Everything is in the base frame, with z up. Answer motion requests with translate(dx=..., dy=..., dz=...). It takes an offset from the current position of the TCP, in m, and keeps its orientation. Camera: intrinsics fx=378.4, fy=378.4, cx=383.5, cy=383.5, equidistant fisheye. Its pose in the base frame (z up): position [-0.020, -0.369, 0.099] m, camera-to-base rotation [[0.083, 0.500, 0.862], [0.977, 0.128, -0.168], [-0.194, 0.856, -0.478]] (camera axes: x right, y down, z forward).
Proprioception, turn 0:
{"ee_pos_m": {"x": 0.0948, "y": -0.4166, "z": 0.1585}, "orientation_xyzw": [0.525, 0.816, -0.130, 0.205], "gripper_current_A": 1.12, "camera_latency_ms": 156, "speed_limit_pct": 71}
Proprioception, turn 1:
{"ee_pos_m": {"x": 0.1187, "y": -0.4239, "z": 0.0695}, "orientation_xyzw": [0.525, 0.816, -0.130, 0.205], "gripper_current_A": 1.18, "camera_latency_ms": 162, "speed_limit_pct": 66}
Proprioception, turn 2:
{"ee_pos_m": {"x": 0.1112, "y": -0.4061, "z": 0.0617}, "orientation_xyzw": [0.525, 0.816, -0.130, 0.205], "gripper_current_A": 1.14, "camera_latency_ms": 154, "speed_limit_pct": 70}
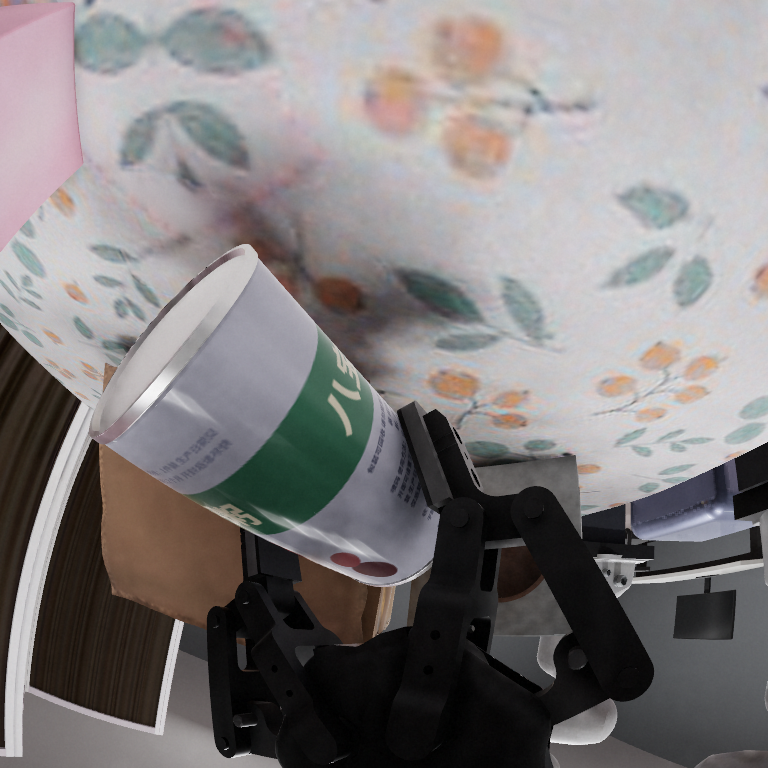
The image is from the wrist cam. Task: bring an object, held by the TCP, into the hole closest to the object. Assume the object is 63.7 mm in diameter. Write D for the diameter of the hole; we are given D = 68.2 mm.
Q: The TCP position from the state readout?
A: {"x": 0.1112, "y": -0.4061, "z": 0.0617}
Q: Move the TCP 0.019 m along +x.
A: translate(dx=0.0190, dy=0.0000, dz=0.0000)
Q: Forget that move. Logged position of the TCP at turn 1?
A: {"x": 0.1187, "y": -0.4239, "z": 0.0695}
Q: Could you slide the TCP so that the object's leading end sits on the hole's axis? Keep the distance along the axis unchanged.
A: translate(dx=-0.0088, dy=0.0192, dz=-0.0035)
